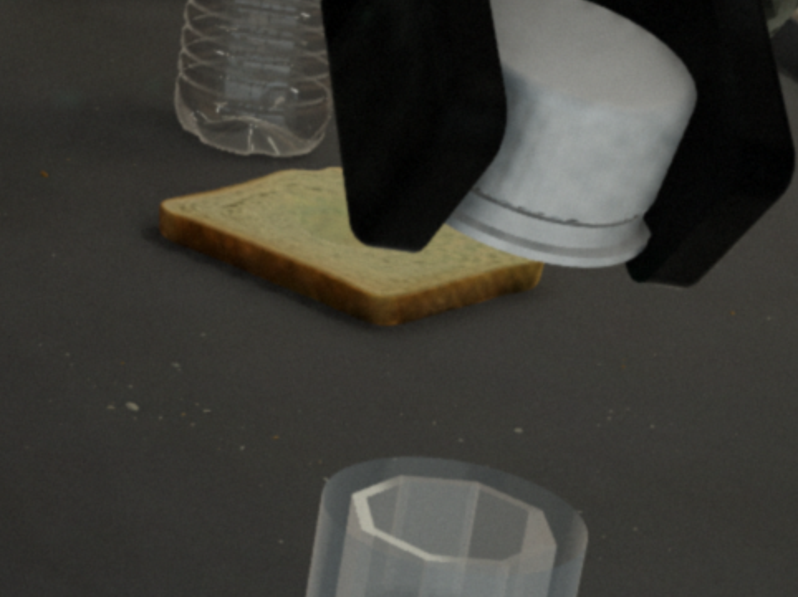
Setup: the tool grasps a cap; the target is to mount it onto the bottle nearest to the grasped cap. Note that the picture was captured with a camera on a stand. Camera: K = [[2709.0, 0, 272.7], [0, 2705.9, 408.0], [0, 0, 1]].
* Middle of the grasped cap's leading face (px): (513, 192)
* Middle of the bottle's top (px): (453, 519)
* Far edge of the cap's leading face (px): (527, 134)
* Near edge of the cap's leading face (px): (498, 254)
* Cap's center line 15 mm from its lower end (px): (567, 57)
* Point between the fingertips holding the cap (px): (578, 216)
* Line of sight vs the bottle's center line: 66°
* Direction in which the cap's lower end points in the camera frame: [-0.29, 0.80, 0.52]
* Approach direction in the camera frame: [-0.13, 0.91, 0.38]
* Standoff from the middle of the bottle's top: 35.4 mm
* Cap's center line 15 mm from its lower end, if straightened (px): (540, 42)
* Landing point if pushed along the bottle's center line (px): (455, 520)
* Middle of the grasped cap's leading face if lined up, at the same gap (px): (512, 191)
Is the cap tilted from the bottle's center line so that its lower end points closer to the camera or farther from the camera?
Farther
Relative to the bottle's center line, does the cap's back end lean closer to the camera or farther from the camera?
Closer
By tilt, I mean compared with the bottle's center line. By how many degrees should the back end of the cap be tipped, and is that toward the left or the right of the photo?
11°, toward the left.
